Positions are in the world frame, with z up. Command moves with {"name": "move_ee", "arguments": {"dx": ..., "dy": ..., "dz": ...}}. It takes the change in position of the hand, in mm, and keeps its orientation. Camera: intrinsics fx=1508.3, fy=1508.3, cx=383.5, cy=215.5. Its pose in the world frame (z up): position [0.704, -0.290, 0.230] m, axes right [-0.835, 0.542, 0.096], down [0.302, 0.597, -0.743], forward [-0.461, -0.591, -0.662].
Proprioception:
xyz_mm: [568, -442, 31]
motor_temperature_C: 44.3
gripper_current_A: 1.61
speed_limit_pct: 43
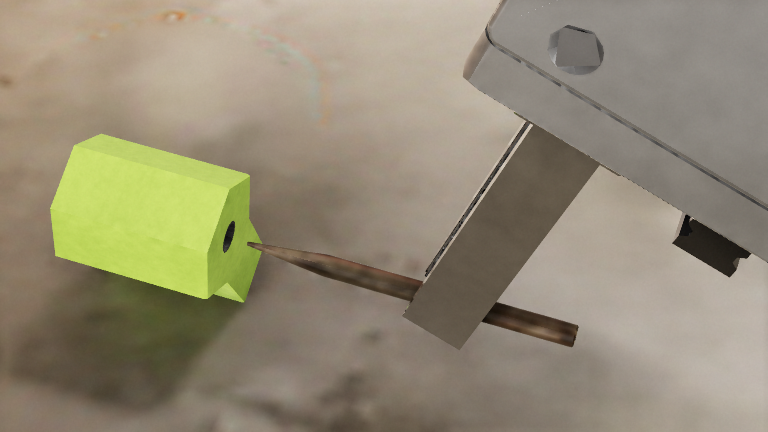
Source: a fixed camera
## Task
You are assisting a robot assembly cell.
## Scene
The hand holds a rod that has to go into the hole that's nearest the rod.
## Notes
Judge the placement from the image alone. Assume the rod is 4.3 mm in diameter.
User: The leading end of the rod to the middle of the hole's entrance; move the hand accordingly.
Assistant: {"name": "move_ee", "arguments": {"dx": 1, "dy": -5, "dz": -2}}
